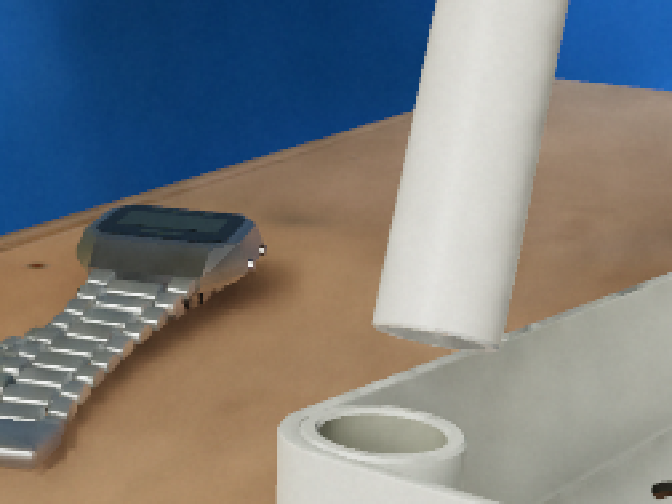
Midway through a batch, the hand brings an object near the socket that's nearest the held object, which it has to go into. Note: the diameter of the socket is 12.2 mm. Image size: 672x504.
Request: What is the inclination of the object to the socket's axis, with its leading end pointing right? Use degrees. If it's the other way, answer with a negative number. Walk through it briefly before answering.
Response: Leading end at [435, 339]
20 mm back along its center line: [477, 129]
If it were straight, that would be at [455, 121]
The difference has a component of 23.8 px right
At about 11.01 px/mm, that's 23.8 / 11.01 = 2.2 mm
Its top leans asin(2.2 / 20) = 6° that way, so its leading end points left
So: -6
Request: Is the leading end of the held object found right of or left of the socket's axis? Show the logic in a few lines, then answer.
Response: Leading end at [435, 339], socket at [383, 431]
Gap along the axis ≈ 9.7 mm
Pushed straight in, it lands at [426, 437]
Its miss has a component of 43.7 px right
Scale that way ≈ 10.5 px/mm
Offset = 43.7 / 10.5 = 4.2 mm
So: right
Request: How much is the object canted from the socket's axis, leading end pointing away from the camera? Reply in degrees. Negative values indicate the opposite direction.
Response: -21
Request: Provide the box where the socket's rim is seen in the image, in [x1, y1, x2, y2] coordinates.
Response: [319, 410, 448, 453]
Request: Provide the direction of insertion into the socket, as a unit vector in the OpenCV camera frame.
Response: [-0.07, 0.94, 0.33]
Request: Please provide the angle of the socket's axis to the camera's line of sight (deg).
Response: 71
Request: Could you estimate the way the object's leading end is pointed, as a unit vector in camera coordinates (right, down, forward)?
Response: [-0.19, 0.98, -0.04]
